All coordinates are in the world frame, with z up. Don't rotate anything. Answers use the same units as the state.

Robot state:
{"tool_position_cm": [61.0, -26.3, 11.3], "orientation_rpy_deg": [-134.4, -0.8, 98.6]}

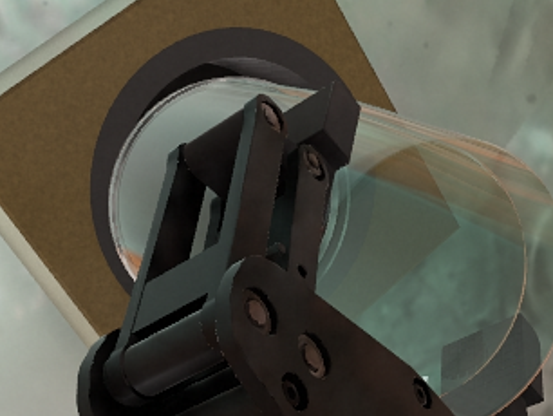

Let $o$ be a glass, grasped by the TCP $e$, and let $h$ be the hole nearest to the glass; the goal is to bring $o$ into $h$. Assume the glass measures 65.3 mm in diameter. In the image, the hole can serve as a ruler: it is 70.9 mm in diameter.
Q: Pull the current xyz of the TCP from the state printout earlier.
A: [61.0, -26.3, 11.3]
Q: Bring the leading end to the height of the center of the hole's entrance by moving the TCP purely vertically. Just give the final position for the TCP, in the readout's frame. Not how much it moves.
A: [61.0, -26.3, 10.2]
